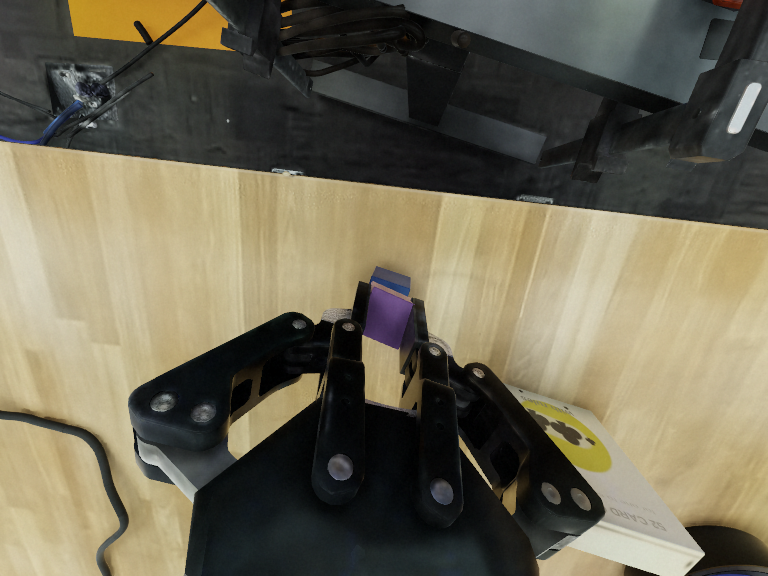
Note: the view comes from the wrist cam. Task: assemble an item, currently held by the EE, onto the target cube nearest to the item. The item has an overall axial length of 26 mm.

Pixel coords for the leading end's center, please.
(382, 308)
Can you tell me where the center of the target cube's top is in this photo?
(384, 300)
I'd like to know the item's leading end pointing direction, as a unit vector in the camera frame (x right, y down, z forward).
[-0.07, -0.13, 0.99]
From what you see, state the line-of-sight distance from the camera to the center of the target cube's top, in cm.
19.4 cm
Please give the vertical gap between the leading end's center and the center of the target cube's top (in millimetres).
11.6 mm
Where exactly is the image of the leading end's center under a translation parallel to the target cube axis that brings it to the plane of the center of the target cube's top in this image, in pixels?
(384, 301)
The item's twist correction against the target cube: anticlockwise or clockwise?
The twist correction is anticlockwise.
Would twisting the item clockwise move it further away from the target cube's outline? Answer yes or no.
Yes
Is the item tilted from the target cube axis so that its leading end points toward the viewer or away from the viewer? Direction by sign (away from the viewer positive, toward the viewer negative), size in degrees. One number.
13
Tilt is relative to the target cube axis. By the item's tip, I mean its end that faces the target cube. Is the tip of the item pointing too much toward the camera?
No
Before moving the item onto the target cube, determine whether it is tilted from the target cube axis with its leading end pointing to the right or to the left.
Left
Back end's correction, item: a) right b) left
b
